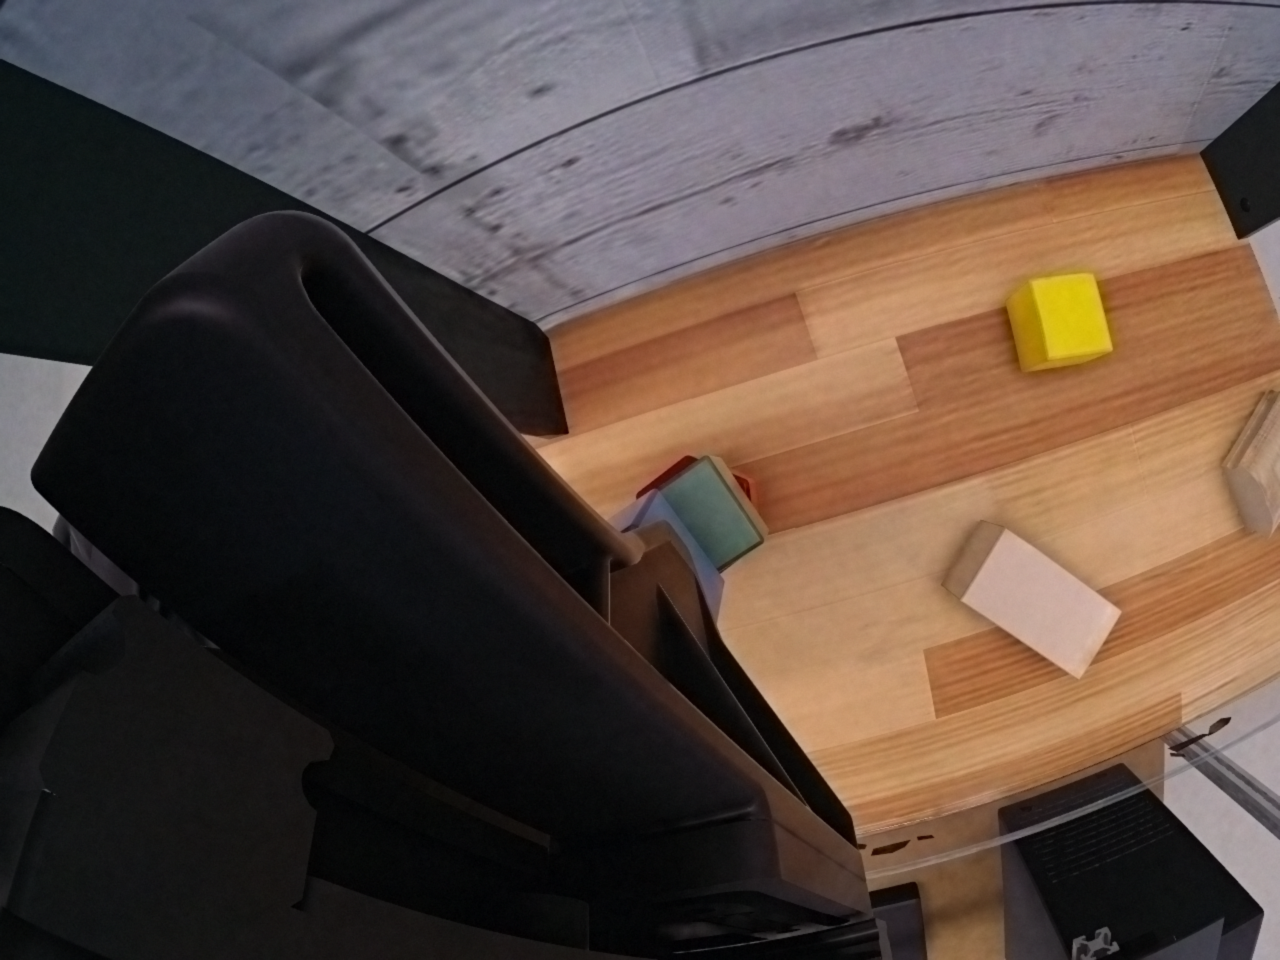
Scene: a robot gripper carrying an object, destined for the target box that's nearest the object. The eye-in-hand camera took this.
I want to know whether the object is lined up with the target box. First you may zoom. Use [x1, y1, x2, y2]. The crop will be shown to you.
[510, 390, 850, 730]
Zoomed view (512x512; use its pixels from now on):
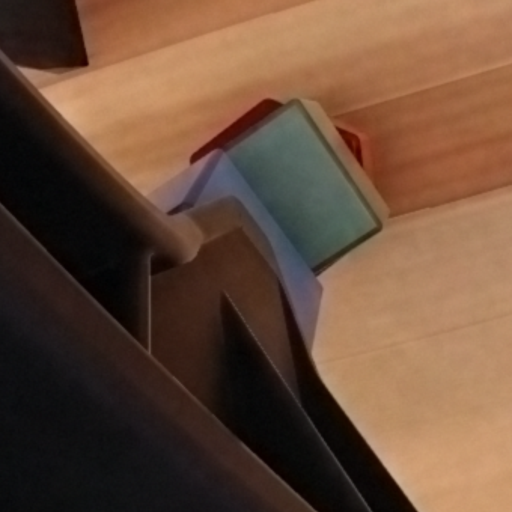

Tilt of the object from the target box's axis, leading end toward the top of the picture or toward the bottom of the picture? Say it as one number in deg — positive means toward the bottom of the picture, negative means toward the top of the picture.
-15

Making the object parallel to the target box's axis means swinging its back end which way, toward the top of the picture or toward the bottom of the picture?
Up

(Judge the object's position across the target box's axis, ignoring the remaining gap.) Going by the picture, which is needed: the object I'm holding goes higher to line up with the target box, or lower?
higher

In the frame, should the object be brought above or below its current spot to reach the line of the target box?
Above

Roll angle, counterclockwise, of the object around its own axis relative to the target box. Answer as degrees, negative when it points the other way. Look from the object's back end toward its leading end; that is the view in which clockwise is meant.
-1

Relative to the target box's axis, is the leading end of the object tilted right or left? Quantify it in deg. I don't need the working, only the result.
Left, 3°
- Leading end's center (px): (206, 260)
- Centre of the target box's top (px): (274, 206)
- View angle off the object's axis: 26°

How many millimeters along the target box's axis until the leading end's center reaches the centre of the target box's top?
Unclear when looking along the axis: roughly 0 to 16 mm. A side view would help.
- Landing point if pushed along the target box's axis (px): (223, 250)
